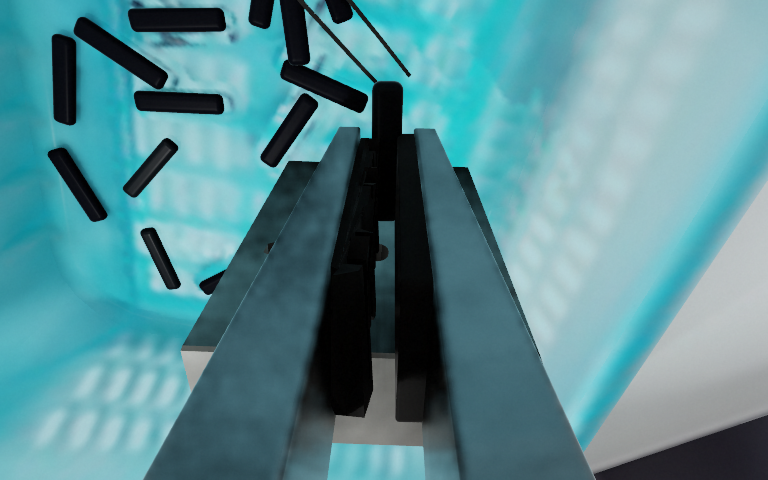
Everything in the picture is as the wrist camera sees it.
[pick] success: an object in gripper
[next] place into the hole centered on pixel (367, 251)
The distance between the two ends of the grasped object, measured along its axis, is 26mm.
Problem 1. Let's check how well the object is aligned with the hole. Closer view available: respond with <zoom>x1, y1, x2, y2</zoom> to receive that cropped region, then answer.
<zoom>250, 20, 570, 340</zoom>
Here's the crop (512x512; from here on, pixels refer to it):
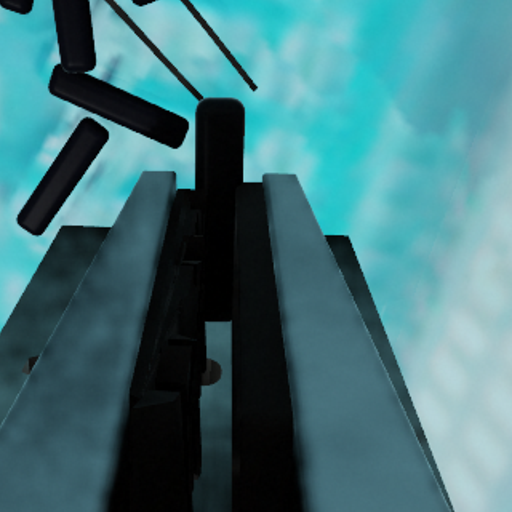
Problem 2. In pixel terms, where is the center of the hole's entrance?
[188, 370]
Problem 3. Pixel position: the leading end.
[216, 319]
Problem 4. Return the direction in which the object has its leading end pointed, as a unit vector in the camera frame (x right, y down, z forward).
[-0.02, 0.86, 0.50]
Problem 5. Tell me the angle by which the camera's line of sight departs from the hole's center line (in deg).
59
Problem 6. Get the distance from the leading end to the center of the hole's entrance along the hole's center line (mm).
12
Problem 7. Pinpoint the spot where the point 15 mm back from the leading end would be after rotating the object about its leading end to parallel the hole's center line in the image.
[220, 201]
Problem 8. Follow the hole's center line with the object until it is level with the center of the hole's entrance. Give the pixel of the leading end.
[213, 400]
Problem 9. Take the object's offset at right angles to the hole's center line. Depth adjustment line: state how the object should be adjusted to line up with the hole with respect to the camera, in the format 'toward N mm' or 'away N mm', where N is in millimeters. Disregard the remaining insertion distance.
away 7 mm
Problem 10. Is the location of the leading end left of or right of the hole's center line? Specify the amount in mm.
3 mm right
